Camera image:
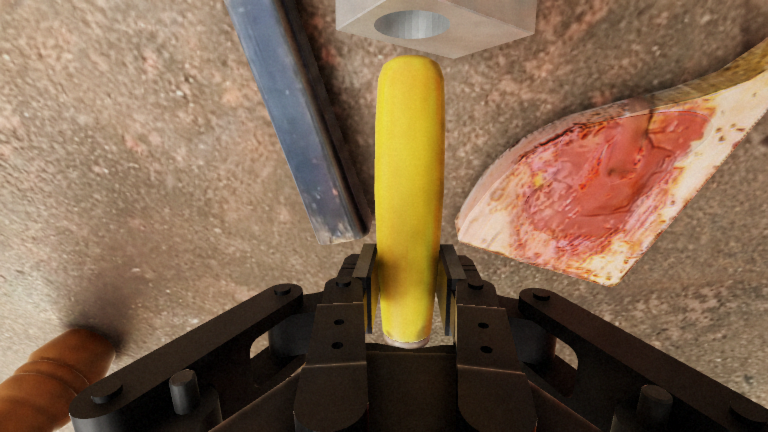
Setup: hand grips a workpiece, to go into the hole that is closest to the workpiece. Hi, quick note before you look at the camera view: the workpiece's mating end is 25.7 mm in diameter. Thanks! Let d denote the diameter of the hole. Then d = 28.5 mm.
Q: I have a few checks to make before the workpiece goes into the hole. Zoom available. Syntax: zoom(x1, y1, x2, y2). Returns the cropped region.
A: zoom(170, 0, 540, 370)
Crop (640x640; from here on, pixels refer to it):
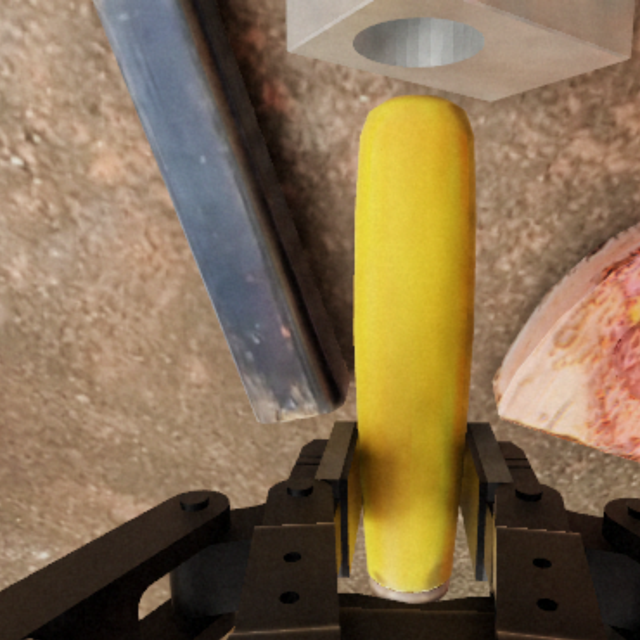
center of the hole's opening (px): x=418, y=44
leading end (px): x=417, y=100
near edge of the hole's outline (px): x=419, y=17
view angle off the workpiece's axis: 78 deg
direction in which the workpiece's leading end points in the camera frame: [0.00, -0.98, -0.21]
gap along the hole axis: 12.0 mm
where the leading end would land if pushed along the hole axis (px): x=418, y=40
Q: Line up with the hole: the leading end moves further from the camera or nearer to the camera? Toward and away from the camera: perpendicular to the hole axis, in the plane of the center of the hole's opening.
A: further
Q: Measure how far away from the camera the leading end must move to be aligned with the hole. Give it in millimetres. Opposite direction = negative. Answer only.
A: 2.4
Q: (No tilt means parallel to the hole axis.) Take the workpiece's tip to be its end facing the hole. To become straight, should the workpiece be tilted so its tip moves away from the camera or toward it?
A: It should be tilted so its tip moves away from the camera.
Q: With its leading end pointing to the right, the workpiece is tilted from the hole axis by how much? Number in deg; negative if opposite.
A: 0
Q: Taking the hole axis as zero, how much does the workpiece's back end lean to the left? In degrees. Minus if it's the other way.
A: 0
